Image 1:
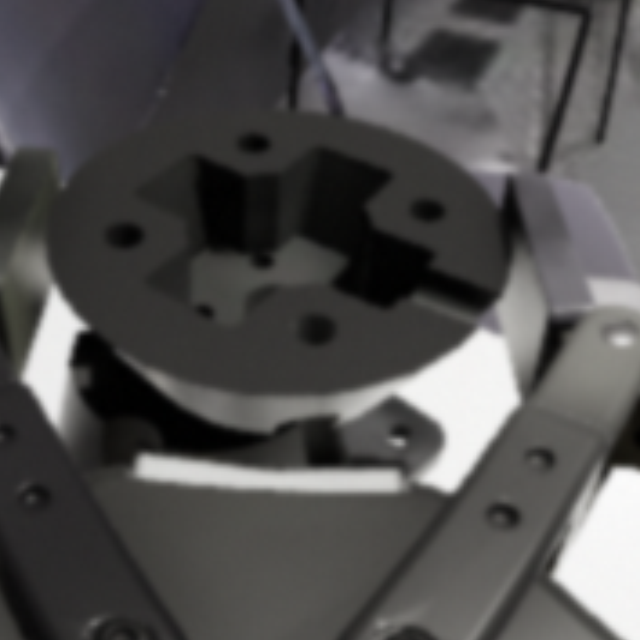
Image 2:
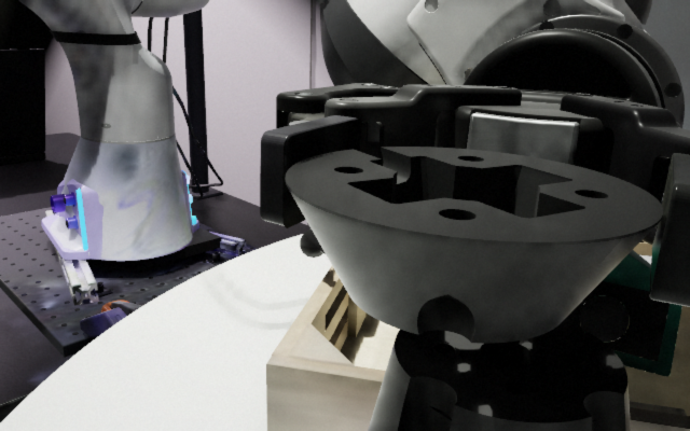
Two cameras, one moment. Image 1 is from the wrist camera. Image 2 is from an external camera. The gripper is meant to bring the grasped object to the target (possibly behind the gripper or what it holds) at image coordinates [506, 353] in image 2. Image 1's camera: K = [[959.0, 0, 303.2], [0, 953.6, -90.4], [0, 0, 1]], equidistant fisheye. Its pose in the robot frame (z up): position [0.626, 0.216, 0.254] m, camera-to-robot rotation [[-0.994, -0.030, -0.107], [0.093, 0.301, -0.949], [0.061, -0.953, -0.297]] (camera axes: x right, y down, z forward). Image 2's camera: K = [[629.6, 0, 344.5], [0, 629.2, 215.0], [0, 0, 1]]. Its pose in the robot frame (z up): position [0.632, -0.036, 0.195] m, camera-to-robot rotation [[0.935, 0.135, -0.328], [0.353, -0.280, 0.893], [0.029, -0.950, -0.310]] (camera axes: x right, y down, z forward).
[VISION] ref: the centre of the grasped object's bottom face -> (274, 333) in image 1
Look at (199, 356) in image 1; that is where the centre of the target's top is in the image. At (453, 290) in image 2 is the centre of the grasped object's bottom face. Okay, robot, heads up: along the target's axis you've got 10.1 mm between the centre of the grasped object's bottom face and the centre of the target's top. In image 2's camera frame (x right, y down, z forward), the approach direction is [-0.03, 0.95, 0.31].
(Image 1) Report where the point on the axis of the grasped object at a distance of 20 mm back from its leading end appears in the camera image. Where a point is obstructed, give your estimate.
(278, 247)
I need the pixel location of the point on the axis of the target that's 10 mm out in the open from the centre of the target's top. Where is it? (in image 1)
(199, 317)
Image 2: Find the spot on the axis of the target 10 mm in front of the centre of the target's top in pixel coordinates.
(512, 310)
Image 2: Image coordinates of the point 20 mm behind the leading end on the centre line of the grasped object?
(463, 202)
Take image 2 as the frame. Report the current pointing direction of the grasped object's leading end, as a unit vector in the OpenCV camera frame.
[-0.05, 0.95, 0.29]
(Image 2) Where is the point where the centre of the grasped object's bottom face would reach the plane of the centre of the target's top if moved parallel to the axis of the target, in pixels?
(450, 332)
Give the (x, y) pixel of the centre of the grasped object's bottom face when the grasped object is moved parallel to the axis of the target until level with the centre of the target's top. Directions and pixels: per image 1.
(271, 373)
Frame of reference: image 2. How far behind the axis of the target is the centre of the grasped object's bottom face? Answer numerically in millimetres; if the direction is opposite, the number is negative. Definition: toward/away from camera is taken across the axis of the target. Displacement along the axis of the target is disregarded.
6
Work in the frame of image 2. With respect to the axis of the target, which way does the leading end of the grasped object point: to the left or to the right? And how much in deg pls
left, 1°
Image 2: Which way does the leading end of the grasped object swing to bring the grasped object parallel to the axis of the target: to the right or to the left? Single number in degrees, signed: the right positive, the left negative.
1
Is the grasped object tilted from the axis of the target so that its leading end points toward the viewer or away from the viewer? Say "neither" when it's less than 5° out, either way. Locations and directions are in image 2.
neither
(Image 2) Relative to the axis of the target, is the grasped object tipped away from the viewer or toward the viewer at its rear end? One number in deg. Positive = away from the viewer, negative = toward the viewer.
1
